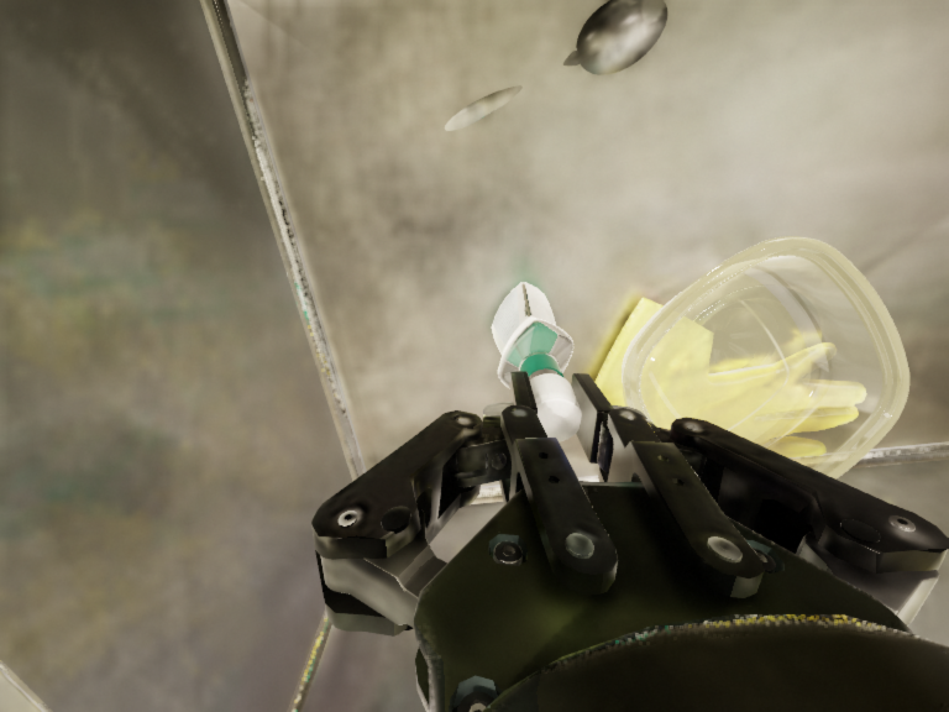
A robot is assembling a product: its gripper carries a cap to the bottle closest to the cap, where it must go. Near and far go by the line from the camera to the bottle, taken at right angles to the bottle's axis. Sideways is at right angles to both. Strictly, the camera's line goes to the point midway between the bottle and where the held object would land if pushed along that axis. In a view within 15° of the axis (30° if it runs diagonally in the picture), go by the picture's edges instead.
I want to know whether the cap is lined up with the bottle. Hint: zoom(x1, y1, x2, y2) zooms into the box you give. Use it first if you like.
zoom(480, 310, 610, 440)
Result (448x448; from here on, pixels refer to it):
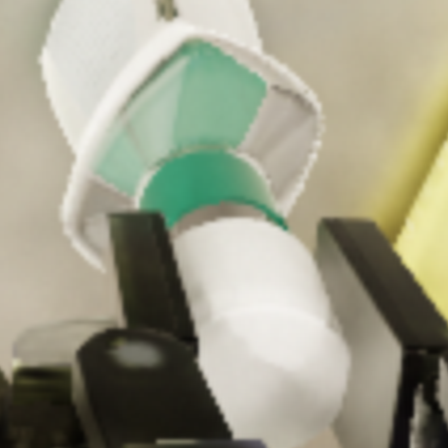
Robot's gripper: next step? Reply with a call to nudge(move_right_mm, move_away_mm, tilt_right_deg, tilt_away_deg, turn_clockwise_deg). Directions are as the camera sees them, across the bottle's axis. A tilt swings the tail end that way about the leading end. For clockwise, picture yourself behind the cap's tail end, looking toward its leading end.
nudge(0.5, 2.3, 2, -6, 0)
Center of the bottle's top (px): [222, 263]
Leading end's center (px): [229, 293]
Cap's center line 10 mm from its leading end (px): [243, 341]
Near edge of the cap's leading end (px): [204, 223]
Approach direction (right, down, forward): [0.00, -0.39, 0.92]
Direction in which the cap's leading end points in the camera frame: [0.00, -0.49, 0.87]
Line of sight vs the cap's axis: 37 degrees
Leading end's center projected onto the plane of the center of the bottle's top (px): [214, 250]
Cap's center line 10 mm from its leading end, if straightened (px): [243, 333]
